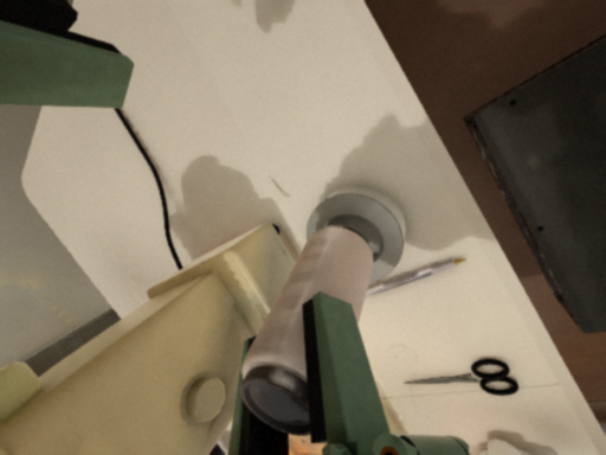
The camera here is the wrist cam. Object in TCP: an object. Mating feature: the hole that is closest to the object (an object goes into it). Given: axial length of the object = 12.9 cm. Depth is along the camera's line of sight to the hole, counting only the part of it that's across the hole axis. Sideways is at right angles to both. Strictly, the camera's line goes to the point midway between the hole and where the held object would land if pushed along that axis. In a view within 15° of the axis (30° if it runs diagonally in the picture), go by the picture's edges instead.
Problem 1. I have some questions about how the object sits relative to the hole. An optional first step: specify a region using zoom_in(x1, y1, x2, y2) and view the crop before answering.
zoom_in(150, 115, 490, 455)
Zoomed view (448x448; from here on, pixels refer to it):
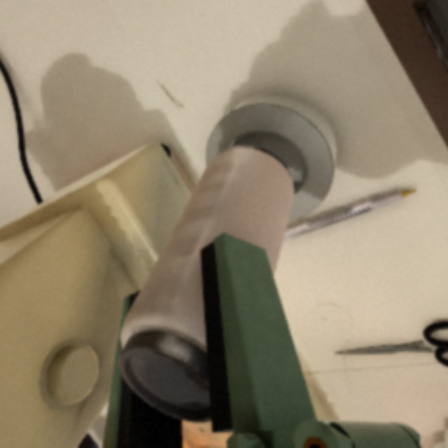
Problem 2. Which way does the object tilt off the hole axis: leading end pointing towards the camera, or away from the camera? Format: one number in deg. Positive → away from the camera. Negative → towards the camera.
-1.1
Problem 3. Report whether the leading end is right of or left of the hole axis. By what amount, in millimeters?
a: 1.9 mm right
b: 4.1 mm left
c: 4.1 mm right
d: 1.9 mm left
b
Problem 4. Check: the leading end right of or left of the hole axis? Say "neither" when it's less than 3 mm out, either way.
Left
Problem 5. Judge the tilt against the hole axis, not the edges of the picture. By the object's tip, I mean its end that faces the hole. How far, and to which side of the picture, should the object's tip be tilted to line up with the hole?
4.9° to the right
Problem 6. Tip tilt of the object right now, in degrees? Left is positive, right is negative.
+4.9°
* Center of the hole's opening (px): [264, 166]
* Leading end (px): [249, 179]
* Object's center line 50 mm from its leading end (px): [230, 227]
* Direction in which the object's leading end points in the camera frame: [0.32, -0.41, 0.85]
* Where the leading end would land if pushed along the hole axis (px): [259, 164]
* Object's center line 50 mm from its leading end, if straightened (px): [223, 222]
